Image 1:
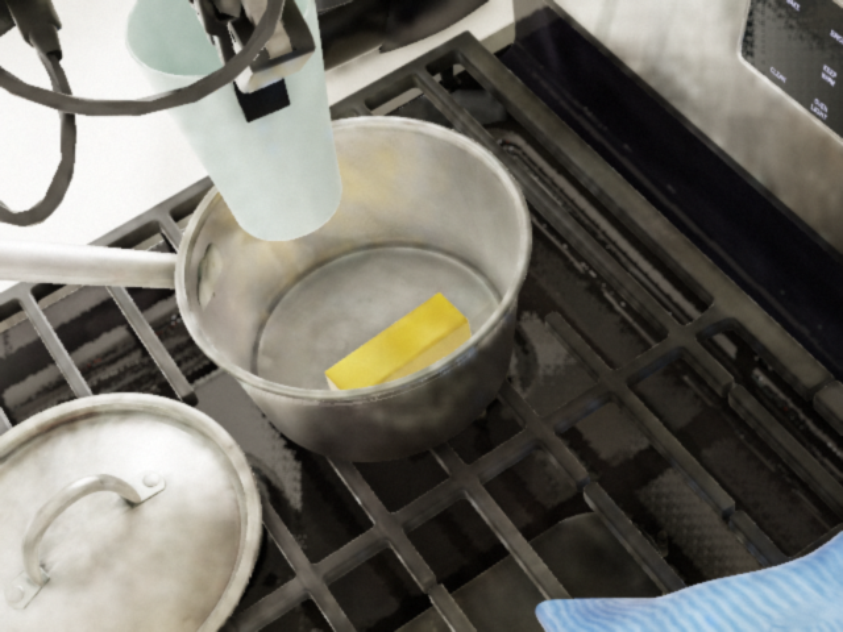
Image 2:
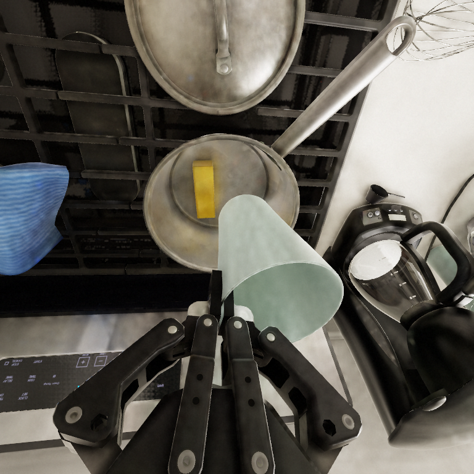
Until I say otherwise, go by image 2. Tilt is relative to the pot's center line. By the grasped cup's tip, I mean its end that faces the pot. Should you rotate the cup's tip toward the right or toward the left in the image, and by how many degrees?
Toward the right, 4°
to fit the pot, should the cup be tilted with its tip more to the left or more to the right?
right
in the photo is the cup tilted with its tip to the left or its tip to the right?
left
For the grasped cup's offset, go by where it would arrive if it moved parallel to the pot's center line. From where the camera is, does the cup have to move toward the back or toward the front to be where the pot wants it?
back
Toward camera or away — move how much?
13.8 mm away from the camera.
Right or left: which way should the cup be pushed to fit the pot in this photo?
It should be pushed to the left.
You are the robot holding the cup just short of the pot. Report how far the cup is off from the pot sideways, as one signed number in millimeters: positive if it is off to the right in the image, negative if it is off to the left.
+23.1 mm
